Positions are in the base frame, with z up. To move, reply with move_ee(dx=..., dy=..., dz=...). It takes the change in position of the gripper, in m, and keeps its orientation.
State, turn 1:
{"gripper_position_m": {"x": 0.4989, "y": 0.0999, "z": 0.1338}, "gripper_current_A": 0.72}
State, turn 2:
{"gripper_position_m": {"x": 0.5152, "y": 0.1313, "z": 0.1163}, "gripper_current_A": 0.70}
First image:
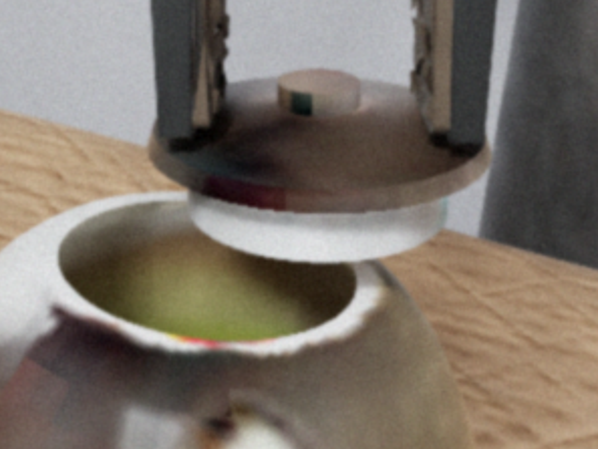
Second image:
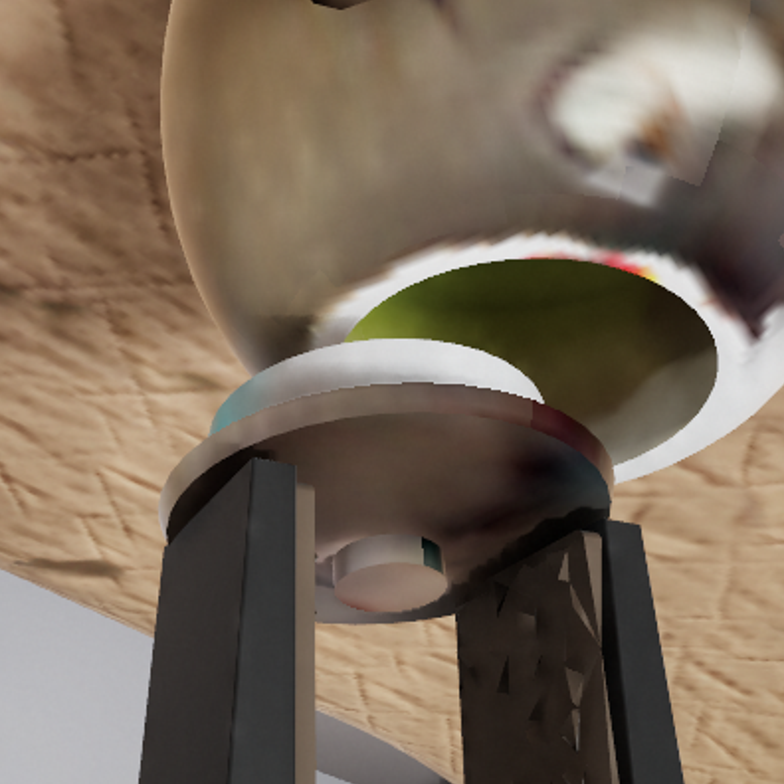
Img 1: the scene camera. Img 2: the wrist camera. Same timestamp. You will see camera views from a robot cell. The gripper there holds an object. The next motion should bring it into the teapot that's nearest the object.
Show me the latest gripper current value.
0.70 A
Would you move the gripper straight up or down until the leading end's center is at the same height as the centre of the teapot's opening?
move_ee(dx=0.0000, dy=0.0000, dz=-0.0073)
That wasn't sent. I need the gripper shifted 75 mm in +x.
move_ee(dx=0.0750, dy=0.0000, dz=0.0000)
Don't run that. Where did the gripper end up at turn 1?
{"x": 0.4989, "y": 0.0999, "z": 0.1338}
